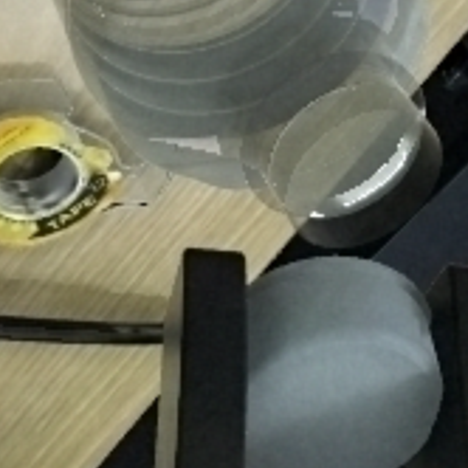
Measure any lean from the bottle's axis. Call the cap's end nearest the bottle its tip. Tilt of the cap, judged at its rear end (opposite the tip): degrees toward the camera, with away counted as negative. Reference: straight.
11.0°

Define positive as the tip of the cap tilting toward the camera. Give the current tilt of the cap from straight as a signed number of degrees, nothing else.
-11.0

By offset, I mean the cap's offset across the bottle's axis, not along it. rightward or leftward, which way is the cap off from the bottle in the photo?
leftward

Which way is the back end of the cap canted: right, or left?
It's canted left.

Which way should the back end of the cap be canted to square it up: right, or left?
It should be canted right.
